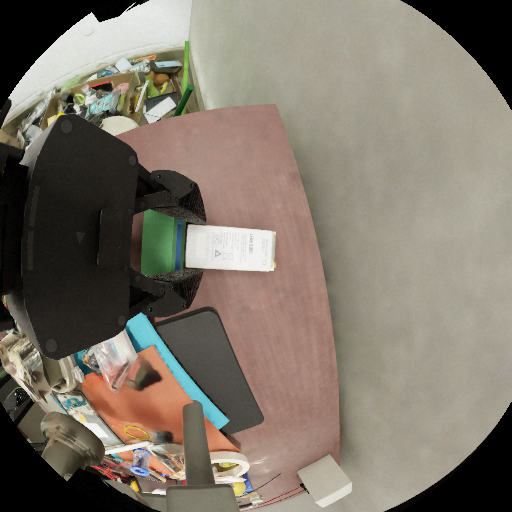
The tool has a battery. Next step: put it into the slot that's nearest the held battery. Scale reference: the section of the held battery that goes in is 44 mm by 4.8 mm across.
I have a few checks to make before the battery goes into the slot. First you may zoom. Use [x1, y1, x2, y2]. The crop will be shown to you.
[160, 150, 340, 330]
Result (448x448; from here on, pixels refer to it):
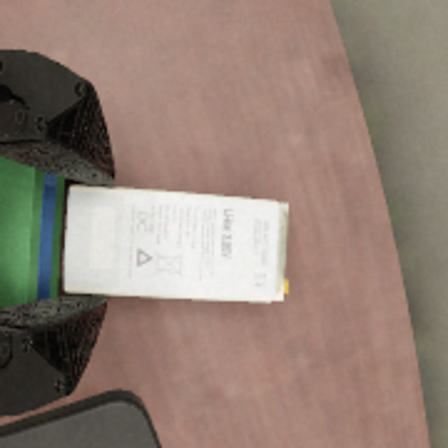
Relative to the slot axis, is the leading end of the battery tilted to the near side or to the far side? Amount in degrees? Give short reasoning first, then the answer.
If it were straight, the battery would be seen about 65° from end-on
It's seen about 84° from end-on
Its back end leans 84 - 65 = 19° to the far side, so its leading end points to the near side
=> 19 degrees to the near side
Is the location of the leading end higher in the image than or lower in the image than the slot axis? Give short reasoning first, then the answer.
Leading end at (65, 238), slot at (46, 244)
Gap along the axis ≈ 5.0 mm
Pushed straight in, it lands at (54, 237)
Its miss has a component of 7.5 px toward the top of the picture
Scale that way ≈ 2.48 px/mm
Offset = 7.5 / 2.48 = 3.0 mm
=> Higher
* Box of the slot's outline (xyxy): [37, 180, 56, 307]
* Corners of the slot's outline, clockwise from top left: (44, 180), (56, 183), (49, 304), (37, 307)
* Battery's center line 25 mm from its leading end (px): (125, 241)
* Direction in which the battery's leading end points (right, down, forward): [-0.97, -0.06, -0.25]
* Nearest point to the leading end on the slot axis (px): (57, 245)
